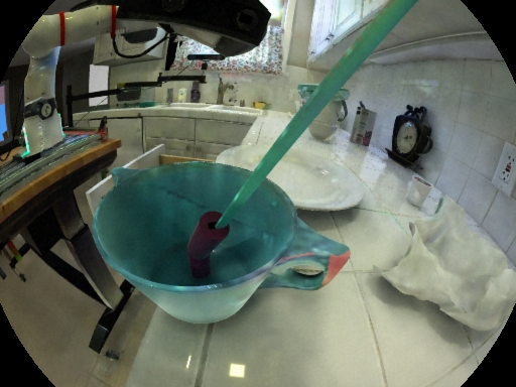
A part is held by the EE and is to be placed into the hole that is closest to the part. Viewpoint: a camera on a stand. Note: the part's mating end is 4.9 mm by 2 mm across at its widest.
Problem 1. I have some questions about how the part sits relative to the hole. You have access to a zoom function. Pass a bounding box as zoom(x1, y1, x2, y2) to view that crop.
zoom(160, 180, 270, 290)
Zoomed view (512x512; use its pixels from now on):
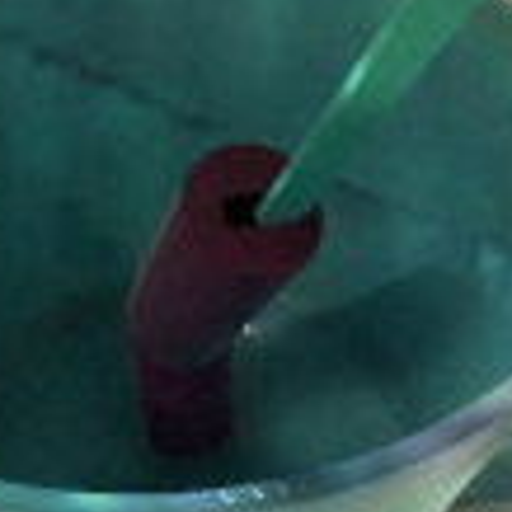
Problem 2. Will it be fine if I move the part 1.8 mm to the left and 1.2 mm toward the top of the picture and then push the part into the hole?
Not yet. Twist the part 3° clockwise, as seen from its rear end. Then make that move, and guide it straight in.
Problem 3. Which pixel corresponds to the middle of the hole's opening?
[254, 209]
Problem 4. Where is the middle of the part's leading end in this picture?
[278, 216]
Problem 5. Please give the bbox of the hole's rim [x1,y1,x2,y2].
[221, 191, 287, 227]
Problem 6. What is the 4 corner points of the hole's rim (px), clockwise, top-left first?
[221, 197], [279, 191], [287, 220], [228, 227]
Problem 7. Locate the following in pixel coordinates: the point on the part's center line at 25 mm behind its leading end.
[389, 79]
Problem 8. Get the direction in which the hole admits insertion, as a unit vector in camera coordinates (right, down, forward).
[-0.46, 0.52, 0.72]
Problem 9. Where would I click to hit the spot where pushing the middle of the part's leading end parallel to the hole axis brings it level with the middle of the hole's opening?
[271, 225]
